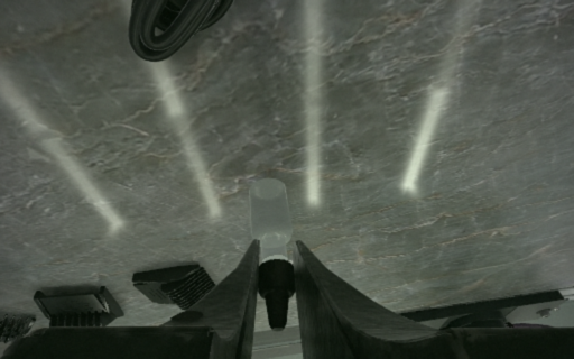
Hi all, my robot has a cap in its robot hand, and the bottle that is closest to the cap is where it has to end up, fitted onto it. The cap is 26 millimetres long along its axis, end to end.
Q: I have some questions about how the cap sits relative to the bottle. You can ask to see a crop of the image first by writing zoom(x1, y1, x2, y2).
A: zoom(220, 230, 340, 350)
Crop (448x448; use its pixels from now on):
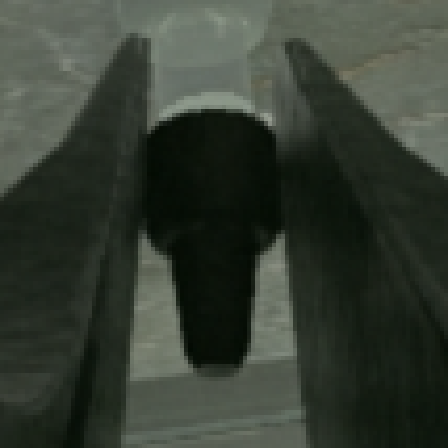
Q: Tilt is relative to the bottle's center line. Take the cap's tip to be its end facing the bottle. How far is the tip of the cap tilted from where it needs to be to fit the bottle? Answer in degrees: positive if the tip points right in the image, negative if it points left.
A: +4°
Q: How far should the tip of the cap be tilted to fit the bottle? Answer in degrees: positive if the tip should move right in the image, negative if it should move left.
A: -4°
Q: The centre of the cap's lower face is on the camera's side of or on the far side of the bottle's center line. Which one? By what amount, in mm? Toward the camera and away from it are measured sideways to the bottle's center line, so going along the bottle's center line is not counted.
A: camera's side, 4.7 mm
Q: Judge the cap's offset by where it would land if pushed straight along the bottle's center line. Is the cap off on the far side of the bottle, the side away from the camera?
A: No
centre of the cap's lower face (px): [210, 140]
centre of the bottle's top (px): [206, 116]
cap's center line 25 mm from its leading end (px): [217, 366]
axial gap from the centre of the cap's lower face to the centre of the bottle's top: 5.4 mm
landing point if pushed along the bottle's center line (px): [206, 97]
